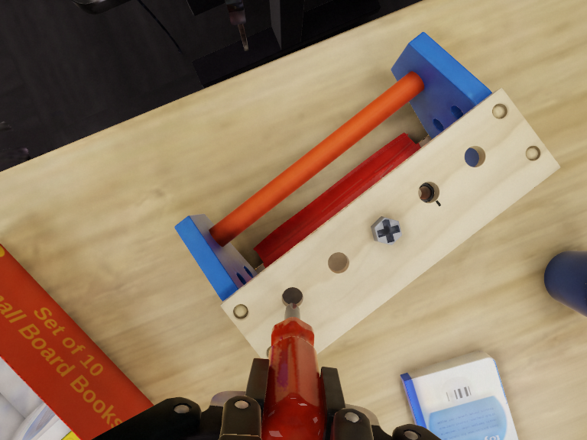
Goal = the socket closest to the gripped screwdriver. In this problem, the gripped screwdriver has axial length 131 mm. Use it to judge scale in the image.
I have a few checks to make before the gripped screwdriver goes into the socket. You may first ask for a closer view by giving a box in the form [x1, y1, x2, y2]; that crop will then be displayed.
[240, 260, 340, 360]
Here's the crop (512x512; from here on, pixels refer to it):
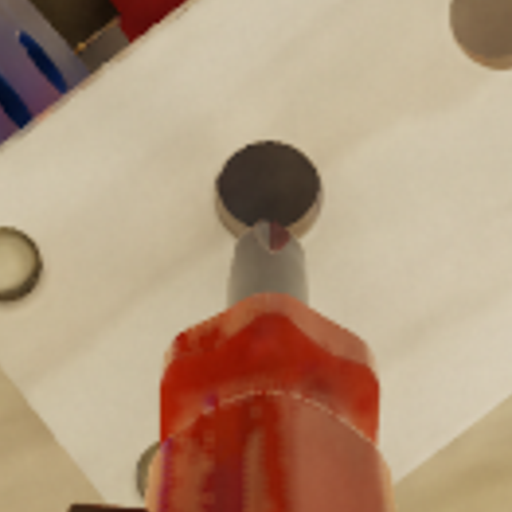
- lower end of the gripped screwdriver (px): [267, 234]
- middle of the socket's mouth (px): [268, 194]
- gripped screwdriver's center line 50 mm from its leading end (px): [268, 390]
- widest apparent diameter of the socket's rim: 107 px
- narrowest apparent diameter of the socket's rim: 105 px
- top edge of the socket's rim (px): [268, 141]
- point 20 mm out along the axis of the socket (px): [269, 232]
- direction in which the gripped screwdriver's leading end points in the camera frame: [-0.01, -0.13, 0.99]
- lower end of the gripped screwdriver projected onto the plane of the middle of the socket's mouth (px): [267, 229]
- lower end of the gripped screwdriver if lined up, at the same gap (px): [268, 199]
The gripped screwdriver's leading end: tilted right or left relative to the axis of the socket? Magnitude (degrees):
0°
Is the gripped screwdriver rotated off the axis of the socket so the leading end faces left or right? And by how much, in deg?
0°
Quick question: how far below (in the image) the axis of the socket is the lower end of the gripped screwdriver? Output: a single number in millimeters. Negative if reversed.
4.8
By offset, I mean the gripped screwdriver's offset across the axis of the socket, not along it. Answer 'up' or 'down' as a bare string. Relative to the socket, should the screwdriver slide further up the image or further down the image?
up
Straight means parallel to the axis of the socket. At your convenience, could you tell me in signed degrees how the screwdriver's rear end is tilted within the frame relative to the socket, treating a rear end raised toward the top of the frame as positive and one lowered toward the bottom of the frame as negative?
-5°
